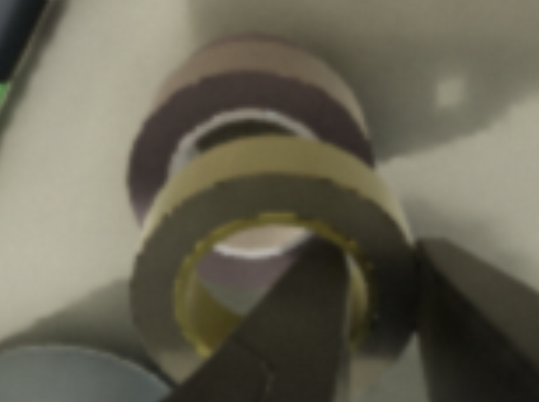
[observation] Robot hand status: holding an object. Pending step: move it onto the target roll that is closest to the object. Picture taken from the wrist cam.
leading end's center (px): (275, 254)
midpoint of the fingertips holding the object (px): (368, 276)
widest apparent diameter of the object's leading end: 267 px
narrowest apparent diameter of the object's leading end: 226 px
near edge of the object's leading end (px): (278, 133)
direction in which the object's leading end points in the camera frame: [0.00, -0.37, 0.93]
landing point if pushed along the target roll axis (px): (274, 187)
